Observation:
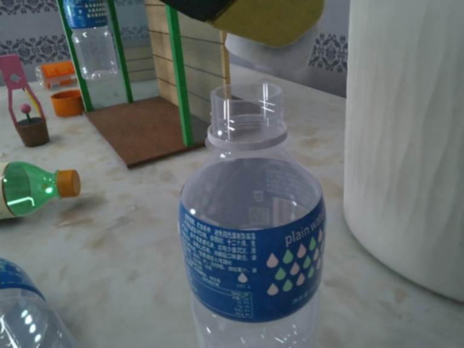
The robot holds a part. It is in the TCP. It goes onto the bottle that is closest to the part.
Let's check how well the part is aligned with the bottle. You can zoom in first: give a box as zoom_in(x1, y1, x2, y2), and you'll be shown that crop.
zoom_in(180, 0, 380, 200)
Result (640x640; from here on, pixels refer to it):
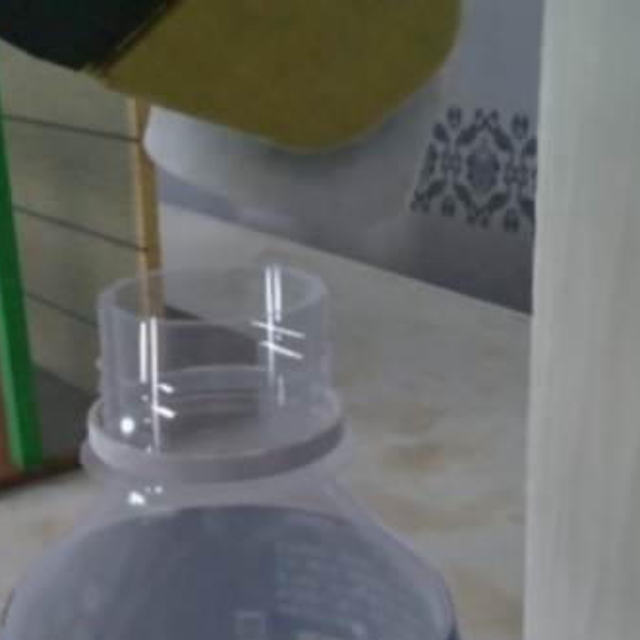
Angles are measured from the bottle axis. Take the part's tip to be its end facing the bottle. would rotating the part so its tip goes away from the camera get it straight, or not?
no
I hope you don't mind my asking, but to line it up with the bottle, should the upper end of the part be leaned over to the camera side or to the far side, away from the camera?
Far side
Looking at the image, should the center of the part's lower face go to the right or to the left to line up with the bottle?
left
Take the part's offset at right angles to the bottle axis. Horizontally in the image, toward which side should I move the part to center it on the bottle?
The left.
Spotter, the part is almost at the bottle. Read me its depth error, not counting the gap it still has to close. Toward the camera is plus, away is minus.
-6.6 mm
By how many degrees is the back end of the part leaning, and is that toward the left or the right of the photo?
15.6°, toward the right.
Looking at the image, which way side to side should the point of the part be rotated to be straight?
Right
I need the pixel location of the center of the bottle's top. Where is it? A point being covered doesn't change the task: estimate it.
(210, 291)
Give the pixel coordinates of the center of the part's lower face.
(277, 173)
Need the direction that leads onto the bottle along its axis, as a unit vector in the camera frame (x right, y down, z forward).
[0.06, 0.88, 0.47]
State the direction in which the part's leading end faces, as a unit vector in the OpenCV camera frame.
[-0.20, 0.80, 0.56]
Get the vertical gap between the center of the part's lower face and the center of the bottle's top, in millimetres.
11.4 mm
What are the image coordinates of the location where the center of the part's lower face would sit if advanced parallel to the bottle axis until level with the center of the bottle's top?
(278, 273)
